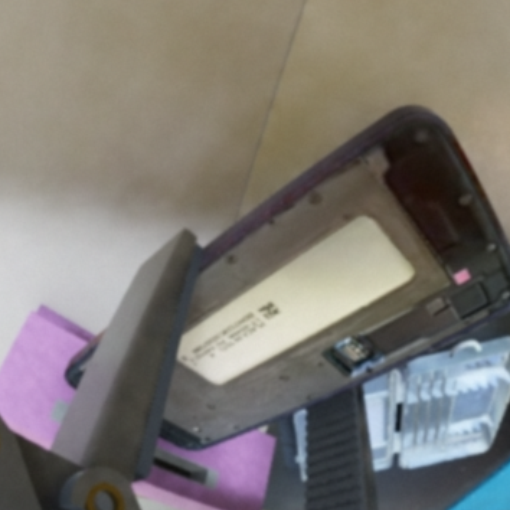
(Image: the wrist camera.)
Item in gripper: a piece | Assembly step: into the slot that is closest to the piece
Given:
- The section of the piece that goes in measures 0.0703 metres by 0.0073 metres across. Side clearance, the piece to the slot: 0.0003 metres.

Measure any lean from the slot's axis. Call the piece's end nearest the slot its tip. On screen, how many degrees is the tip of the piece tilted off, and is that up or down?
3°, down

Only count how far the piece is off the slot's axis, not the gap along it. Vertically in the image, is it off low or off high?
High

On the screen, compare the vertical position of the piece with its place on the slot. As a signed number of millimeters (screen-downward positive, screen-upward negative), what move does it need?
+15.4 mm

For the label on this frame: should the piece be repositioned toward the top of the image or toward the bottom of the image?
Bottom

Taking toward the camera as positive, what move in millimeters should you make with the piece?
-1.8 mm

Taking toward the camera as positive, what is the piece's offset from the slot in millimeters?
1.8 mm

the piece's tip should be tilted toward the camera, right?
no

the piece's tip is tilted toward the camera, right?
yes
